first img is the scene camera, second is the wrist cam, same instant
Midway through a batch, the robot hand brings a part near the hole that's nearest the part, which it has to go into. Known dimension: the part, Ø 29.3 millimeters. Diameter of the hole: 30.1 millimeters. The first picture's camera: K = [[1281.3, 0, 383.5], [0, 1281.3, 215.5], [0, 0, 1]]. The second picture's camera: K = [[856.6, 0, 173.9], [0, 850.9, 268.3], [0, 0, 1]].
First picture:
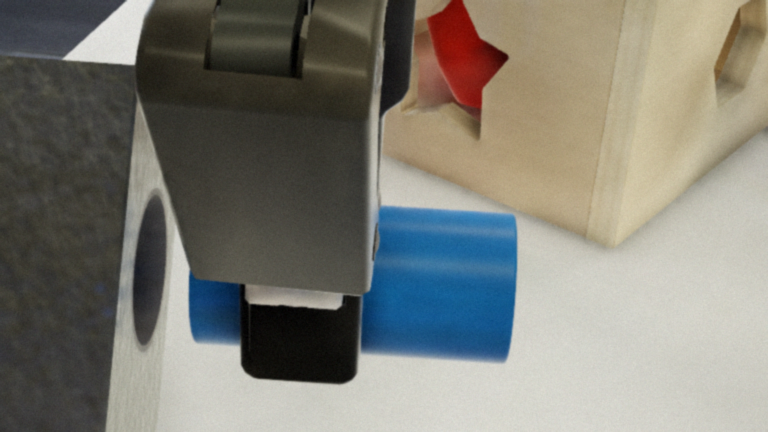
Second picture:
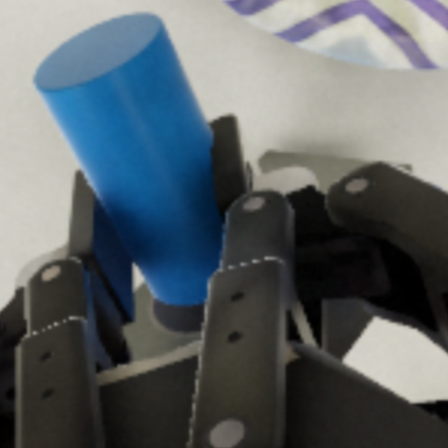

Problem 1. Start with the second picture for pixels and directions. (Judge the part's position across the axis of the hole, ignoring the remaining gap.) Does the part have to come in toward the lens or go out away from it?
out
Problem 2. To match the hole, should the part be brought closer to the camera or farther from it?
Farther
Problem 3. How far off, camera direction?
4.5 mm too close to the camera.
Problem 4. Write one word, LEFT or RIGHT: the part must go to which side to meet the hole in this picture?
LEFT
